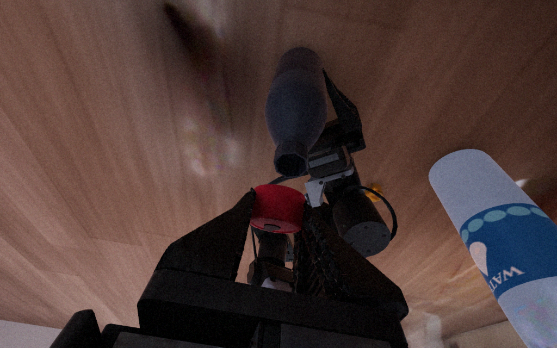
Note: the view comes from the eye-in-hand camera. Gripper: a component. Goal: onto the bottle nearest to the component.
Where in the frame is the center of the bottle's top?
(290, 165)
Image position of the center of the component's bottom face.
(279, 195)
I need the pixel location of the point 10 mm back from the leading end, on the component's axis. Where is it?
(276, 211)
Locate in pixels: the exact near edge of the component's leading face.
(279, 184)
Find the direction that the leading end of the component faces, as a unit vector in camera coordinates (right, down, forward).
[0.16, -0.88, 0.45]
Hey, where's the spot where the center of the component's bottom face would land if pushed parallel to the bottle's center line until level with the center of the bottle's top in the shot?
(284, 154)
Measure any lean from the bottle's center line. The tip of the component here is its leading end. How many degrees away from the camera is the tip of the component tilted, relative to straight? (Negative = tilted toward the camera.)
-21°
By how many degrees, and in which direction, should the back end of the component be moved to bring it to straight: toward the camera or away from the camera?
21°, toward the camera
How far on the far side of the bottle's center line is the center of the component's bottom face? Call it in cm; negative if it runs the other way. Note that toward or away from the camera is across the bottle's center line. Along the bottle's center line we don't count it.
-1.02
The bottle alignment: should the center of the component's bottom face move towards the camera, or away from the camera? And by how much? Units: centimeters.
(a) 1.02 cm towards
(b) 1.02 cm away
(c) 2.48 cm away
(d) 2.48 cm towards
b
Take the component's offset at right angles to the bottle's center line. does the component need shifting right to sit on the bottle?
yes
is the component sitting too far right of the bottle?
no
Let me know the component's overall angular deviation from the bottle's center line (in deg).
21
